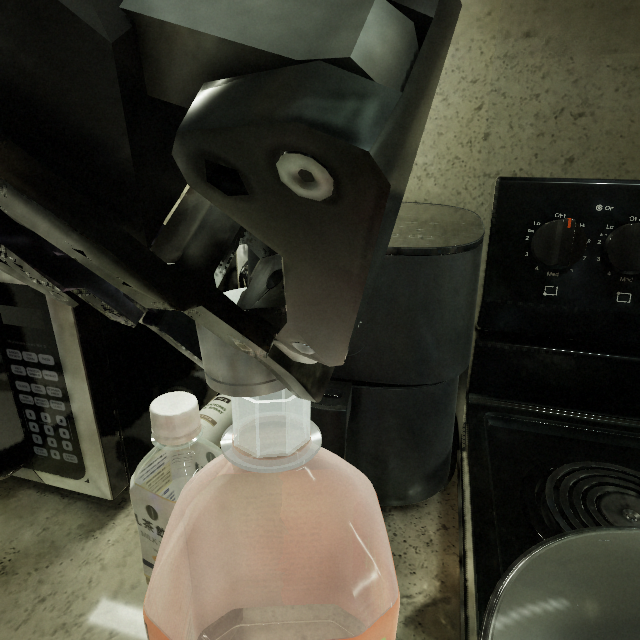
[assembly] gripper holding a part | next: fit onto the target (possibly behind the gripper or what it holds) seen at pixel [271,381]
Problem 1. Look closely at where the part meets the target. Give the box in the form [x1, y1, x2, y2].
[170, 310, 350, 490]
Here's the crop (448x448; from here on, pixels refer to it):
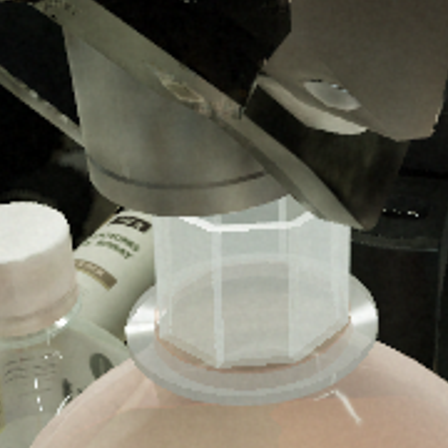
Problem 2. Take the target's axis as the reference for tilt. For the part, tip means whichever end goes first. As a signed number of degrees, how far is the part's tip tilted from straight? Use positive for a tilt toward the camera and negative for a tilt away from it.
-3°
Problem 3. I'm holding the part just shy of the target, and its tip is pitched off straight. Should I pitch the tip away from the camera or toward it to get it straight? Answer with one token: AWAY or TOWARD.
TOWARD
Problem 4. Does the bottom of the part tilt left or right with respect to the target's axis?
right
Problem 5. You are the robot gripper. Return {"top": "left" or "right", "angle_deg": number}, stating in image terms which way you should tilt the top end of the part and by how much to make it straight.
{"top": "right", "angle_deg": 6}
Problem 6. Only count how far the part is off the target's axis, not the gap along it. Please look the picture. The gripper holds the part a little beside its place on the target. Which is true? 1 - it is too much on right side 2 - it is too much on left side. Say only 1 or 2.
2
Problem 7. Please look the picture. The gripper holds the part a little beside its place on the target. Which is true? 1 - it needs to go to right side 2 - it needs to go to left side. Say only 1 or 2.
1
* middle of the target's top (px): (252, 178)
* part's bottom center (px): (216, 151)
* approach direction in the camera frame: [-0.01, 0.93, 0.36]
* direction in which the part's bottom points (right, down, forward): [0.08, 0.91, 0.42]
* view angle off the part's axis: 60 degrees
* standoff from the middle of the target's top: 4 mm
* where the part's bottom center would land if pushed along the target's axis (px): (218, 179)
